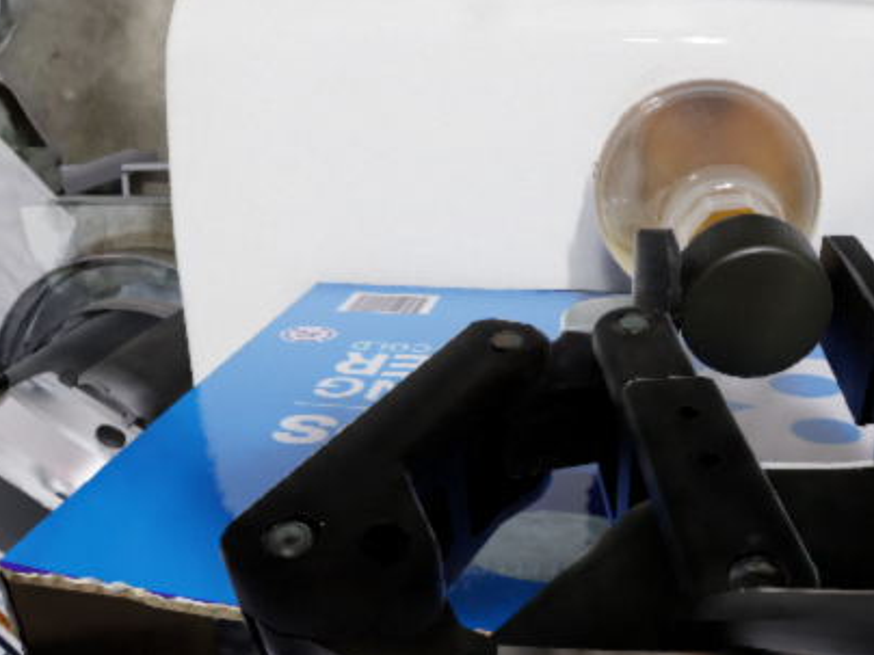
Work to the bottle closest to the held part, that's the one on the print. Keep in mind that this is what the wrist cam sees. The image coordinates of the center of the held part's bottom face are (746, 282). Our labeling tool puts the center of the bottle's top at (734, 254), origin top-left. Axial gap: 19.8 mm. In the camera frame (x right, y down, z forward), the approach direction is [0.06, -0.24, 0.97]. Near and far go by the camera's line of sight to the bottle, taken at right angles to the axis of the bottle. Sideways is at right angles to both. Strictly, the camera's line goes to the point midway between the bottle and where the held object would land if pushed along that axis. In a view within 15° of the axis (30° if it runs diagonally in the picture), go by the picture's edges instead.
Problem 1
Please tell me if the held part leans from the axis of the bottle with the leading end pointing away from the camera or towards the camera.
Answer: towards
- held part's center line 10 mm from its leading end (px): (754, 307)
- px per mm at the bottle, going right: 4.5
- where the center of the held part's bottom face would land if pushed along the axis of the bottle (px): (735, 256)
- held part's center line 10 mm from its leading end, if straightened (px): (753, 298)
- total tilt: 11°
